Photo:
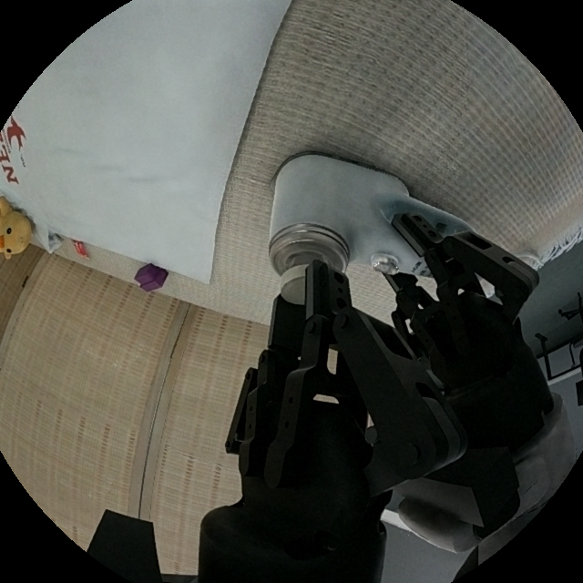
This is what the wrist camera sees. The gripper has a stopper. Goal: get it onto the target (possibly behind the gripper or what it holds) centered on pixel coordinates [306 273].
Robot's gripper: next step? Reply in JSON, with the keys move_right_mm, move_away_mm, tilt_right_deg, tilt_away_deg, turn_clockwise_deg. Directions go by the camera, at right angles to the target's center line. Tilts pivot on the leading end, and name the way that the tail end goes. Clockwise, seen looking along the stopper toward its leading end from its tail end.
{"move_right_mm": 0.8, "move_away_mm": 2.8, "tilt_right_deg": -11, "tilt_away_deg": 3, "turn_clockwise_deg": 0}

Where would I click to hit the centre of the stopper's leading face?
(304, 280)

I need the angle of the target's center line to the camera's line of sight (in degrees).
53

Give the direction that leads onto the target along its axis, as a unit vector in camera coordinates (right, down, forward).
[0.14, -0.84, 0.53]

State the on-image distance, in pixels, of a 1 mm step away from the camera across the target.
0.9

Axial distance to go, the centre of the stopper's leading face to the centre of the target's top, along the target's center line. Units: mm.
7.6 mm

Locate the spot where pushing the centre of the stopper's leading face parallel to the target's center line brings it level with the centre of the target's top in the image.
(305, 271)

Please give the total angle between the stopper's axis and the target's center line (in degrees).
12
